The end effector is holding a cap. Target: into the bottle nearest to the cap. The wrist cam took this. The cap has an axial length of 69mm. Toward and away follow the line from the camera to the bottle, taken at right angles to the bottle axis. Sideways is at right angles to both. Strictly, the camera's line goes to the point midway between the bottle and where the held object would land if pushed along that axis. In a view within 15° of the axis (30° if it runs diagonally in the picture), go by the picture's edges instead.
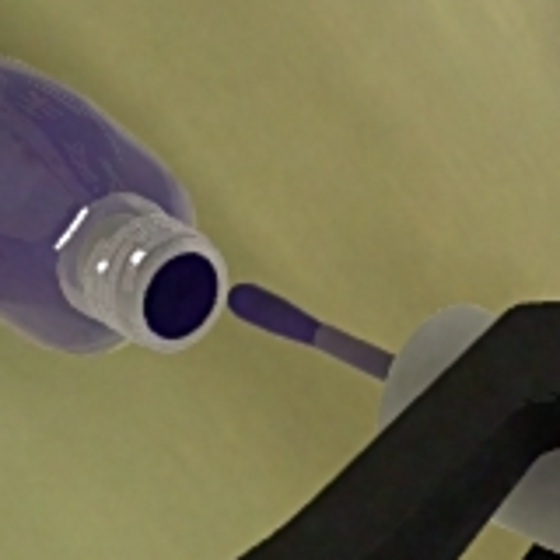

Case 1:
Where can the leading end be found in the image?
(236, 296)
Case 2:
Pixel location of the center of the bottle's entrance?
(181, 296)
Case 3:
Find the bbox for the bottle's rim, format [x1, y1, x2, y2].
[144, 254, 218, 338]
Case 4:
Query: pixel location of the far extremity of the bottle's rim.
(210, 313)
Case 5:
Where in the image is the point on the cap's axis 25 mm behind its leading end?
(418, 382)
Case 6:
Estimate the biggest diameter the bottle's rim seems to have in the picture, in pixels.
91 px
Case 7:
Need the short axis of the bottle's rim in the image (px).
68 px
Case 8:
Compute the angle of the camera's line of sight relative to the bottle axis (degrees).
41°
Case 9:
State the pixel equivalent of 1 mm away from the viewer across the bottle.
7.6
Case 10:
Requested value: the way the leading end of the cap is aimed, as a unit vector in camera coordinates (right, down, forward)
[-0.66, -0.20, 0.72]
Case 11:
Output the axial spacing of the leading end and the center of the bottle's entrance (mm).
0 mm
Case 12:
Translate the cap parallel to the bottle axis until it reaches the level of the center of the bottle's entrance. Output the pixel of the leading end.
(235, 295)
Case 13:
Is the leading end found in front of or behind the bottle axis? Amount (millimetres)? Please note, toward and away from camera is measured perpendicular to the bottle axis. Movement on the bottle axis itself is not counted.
Behind, 6 mm
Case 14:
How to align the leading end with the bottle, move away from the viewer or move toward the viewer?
Toward
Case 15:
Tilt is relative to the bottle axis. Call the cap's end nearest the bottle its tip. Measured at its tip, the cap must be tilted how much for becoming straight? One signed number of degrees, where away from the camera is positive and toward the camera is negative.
+6°
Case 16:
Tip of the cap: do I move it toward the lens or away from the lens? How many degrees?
Away from the lens, 6°
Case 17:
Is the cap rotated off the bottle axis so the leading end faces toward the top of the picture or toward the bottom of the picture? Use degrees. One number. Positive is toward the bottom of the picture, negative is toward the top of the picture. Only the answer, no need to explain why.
4
